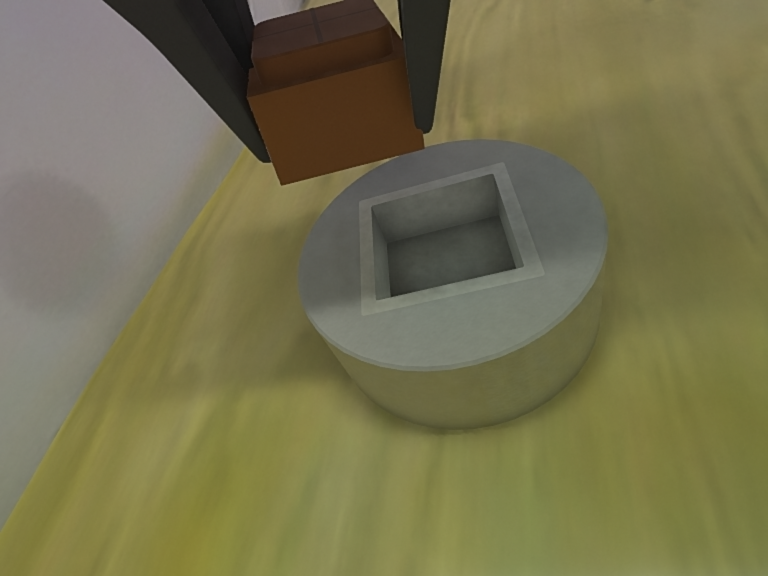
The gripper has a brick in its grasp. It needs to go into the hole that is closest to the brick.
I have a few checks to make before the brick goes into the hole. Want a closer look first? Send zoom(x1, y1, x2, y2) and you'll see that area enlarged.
zoom(300, 0, 690, 390)
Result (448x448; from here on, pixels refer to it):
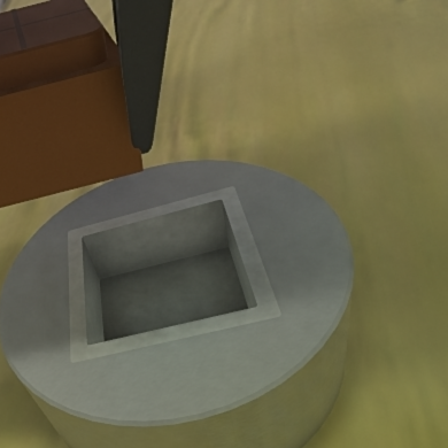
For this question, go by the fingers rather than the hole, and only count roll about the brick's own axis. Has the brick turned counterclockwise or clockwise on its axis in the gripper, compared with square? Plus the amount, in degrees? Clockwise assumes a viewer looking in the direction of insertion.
counterclockwise, 9°
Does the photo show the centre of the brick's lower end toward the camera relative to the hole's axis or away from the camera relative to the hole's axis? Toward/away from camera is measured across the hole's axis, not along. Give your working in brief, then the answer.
Bottom at [51, 154], hole at [159, 267]
Gap along the axis ≈ 21.0 mm
Pushed straight in, it lands at [82, 231]
Its miss has a component of 60.4 px away from the camera
Scale that way ≈ 2.95 px/mm
Offset = 60.4 / 2.95 = 20.5 mm
=> away
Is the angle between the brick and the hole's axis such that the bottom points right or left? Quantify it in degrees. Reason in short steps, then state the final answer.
Bottom at [51, 154]
20 mm back along its center line: [24, 52]
If it were straight, that would be at [11, 59]
The difference has a component of 14.3 px right
At about 5.56 px/mm, that's 14.3 / 5.56 = 2.6 mm
Its rear end leans asin(2.6 / 20) = 7° that way, so its bottom points left
=> left, 7°
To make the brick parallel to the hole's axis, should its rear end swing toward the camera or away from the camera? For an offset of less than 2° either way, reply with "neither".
toward
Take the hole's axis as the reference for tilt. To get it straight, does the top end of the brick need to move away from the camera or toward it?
Toward
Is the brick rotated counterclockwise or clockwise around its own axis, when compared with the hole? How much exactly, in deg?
counterclockwise, 9°
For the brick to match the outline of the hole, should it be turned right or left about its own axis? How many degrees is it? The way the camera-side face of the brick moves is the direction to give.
left, 9°
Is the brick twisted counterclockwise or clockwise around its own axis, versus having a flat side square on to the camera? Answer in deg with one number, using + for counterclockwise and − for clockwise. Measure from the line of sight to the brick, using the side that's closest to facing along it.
0
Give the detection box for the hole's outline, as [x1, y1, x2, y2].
[81, 198, 257, 345]
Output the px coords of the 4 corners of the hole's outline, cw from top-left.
[81, 236], [221, 198], [257, 306], [87, 345]
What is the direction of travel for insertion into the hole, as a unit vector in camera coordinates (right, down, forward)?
[0.29, 0.61, 0.74]
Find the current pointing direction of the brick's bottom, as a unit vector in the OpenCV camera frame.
[0.18, 0.70, 0.69]
